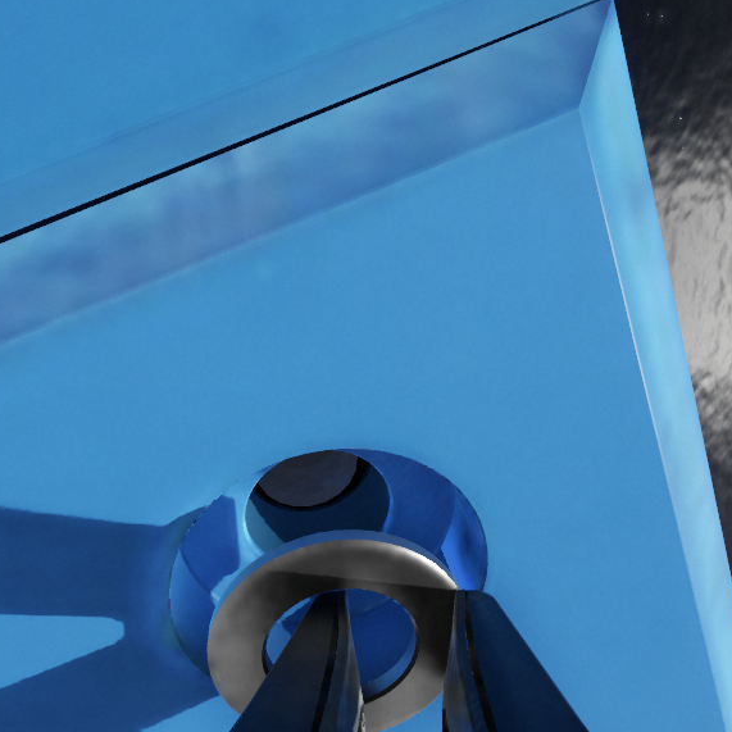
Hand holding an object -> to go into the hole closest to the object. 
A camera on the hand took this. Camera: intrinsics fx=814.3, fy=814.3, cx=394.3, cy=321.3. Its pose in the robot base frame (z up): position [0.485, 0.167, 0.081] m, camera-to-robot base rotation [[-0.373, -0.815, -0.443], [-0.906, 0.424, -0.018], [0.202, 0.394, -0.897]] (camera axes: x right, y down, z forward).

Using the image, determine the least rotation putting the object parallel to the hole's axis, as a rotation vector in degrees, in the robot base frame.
[3, -1, 0]
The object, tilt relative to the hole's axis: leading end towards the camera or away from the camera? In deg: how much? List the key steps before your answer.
If it were straight, the object would be seen about 45° from end-on
It's seen about 44° from end-on
Its rear end leans 45 - 44 = 1° towards the camera, so its leading end points away from the camera
Final answer: 1° away
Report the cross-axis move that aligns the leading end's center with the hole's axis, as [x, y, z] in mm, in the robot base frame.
[-0.5, -0.2, 0.0]
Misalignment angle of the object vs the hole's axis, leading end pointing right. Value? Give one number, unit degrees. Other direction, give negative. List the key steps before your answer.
Leading end at (339, 632)
10 mm back along its center line: (347, 703)
If it were straight, that would be at (353, 702)
The difference has a component of 5.4 px left
At about 9.59 px/mm, that's 5.4 / 9.59 = 0.6 mm
Its rear end leans asin(0.6 / 10) = 3° that way, so its leading end points right
Final answer: 3
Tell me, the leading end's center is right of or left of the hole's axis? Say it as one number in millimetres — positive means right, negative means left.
-0.4
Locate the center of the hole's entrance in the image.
(333, 586)
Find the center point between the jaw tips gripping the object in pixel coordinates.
(397, 641)
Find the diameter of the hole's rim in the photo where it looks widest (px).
319
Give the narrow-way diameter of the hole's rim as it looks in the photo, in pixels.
245
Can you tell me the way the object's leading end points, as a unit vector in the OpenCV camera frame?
[-0.15, -0.39, 0.91]
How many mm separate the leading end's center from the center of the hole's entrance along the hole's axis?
8.3 mm
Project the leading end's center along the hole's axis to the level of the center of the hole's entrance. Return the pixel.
(330, 584)
